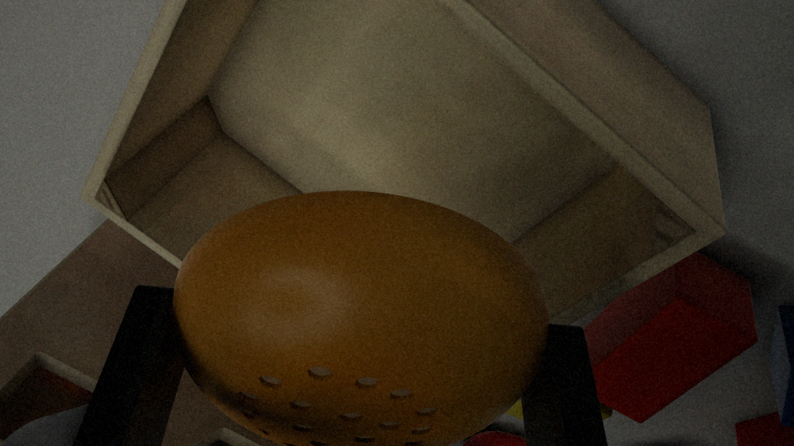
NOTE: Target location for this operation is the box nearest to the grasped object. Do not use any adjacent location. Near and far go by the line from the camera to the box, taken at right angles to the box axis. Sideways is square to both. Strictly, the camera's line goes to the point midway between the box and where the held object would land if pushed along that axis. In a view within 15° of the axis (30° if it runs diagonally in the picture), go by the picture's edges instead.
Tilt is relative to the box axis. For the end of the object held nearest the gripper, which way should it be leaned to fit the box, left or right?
left
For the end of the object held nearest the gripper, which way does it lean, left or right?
right
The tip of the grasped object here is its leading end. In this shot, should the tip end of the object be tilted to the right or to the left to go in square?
It should be tilted to the right.
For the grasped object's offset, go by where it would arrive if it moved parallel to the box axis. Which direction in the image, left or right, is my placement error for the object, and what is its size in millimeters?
Right, 16 mm
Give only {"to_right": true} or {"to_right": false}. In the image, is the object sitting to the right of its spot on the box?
{"to_right": true}
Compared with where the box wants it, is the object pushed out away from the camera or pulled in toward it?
Pulled in
